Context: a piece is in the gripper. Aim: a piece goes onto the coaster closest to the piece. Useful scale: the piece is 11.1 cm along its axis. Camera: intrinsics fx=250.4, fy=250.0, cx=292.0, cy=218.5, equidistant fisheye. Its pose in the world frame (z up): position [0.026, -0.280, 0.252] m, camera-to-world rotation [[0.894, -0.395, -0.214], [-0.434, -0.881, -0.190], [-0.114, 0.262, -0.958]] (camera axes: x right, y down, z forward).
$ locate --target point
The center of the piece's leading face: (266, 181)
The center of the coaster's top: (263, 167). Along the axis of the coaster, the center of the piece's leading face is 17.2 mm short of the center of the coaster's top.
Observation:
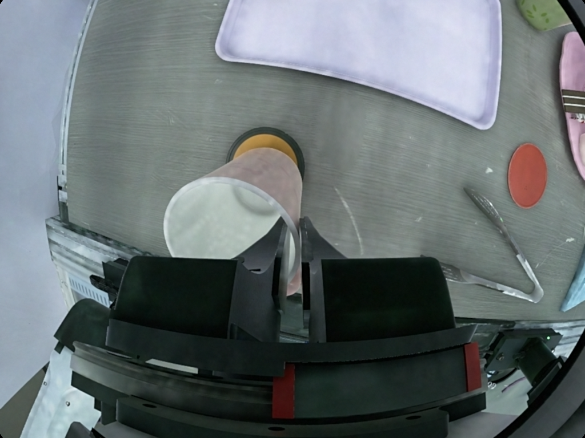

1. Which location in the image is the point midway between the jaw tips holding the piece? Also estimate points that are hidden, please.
(294, 213)
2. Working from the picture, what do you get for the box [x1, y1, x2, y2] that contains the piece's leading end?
[232, 147, 301, 213]
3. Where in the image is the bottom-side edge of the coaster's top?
(264, 208)
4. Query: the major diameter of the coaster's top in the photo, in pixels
81 px
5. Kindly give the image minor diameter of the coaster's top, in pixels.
79 px
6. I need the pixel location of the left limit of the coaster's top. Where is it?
(225, 168)
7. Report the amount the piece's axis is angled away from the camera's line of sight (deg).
23°
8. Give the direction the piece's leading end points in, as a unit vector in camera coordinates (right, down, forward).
[0.11, -0.47, 0.87]
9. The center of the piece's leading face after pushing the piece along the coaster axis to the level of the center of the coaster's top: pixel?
(269, 179)
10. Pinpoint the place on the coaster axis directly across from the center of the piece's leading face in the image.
(259, 168)
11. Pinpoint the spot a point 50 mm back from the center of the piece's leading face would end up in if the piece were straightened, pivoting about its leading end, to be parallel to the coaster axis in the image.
(252, 189)
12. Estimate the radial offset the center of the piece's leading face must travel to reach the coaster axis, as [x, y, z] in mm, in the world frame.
[-0.1, 13.7, 0.0]
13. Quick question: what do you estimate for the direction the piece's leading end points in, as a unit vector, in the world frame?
[0.10, 0.20, -0.97]
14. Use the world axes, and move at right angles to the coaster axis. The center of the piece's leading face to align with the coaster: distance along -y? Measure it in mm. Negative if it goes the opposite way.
-14
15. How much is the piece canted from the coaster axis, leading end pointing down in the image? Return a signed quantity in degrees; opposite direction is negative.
-13
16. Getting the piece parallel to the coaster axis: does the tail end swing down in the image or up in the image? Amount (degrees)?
Up, 13°
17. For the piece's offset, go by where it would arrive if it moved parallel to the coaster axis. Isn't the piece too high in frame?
No
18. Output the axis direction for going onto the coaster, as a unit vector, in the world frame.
[0.00, 0.00, -1.00]
